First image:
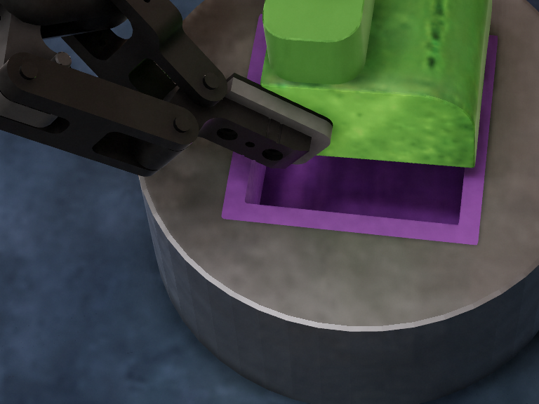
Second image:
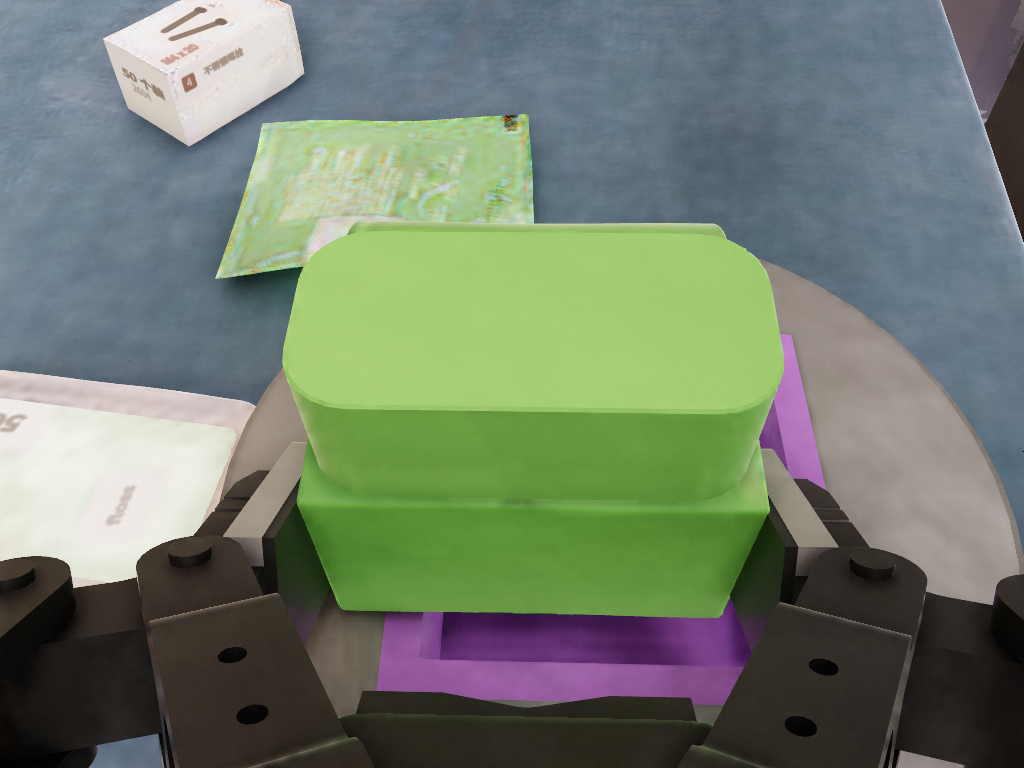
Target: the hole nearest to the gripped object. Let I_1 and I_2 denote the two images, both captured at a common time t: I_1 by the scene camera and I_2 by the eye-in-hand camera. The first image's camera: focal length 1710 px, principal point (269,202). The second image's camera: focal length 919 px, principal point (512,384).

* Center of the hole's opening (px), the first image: (363,124)
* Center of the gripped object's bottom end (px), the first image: (384,78)
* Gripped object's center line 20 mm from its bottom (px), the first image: (382,40)
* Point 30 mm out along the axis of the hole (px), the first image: (363,70)
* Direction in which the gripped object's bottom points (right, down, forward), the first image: [0.10, 0.52, 0.85]
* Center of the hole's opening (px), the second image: (612,490)
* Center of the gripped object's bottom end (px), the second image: (532,451)
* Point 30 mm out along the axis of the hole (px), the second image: (627,391)
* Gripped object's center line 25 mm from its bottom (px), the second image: (532,372)
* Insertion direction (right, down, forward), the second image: [0.01, 0.63, 0.78]
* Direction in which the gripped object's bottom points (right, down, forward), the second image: [0.02, 0.58, 0.81]
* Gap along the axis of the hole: 5.0 mm
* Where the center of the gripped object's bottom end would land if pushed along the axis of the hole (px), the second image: (532,466)
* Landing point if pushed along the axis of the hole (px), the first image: (384,87)

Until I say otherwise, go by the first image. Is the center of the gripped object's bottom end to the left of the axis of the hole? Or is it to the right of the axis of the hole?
Right

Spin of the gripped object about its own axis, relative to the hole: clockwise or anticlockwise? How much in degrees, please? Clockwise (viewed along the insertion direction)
0°

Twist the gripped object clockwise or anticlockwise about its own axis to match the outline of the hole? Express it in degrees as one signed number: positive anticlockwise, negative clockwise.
0

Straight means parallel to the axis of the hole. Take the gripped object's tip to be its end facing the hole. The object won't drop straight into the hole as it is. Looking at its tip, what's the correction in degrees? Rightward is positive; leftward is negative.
-3°

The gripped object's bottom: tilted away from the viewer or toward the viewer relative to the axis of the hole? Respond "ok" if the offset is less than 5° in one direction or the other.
ok

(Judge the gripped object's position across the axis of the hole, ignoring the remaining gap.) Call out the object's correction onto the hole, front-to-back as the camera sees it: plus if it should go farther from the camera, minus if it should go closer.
-14.5 mm

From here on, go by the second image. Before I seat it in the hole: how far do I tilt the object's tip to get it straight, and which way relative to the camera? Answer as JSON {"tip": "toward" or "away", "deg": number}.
{"tip": "toward", "deg": 3}

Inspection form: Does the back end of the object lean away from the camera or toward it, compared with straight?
The back end leans 3° toward the camera.

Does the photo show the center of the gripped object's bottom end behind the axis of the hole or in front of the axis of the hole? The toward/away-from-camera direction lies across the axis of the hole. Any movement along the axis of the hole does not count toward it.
Behind

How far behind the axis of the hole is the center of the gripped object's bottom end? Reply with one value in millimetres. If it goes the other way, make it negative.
+3.8
